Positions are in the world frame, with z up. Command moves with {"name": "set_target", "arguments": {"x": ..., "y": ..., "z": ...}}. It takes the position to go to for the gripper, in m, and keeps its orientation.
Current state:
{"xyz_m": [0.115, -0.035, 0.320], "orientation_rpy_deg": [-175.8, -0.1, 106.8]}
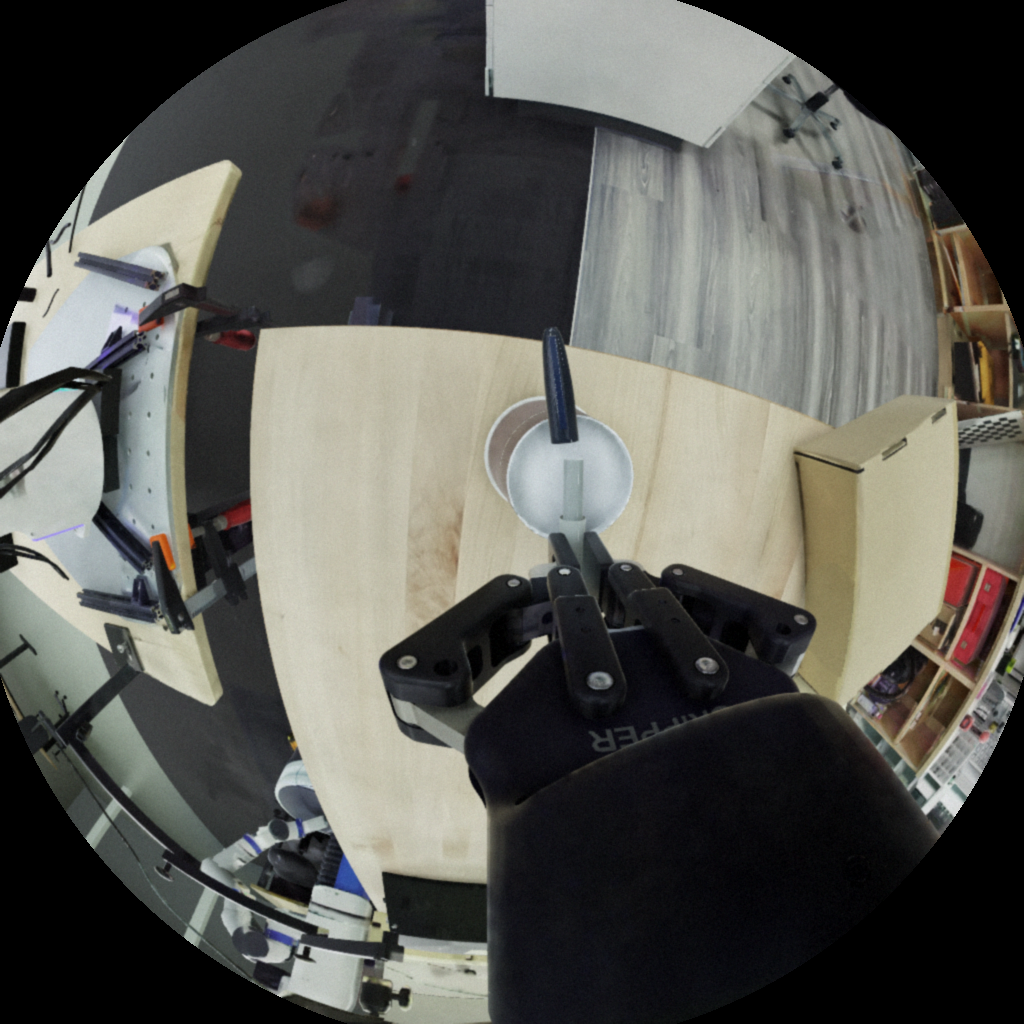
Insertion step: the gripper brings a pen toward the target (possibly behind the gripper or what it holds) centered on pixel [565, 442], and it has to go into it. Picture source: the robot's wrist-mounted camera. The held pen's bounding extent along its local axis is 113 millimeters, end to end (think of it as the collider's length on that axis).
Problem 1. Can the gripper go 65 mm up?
{"name": "set_target", "arguments": {"x": 0.115, "y": -0.035, "z": 0.385}}
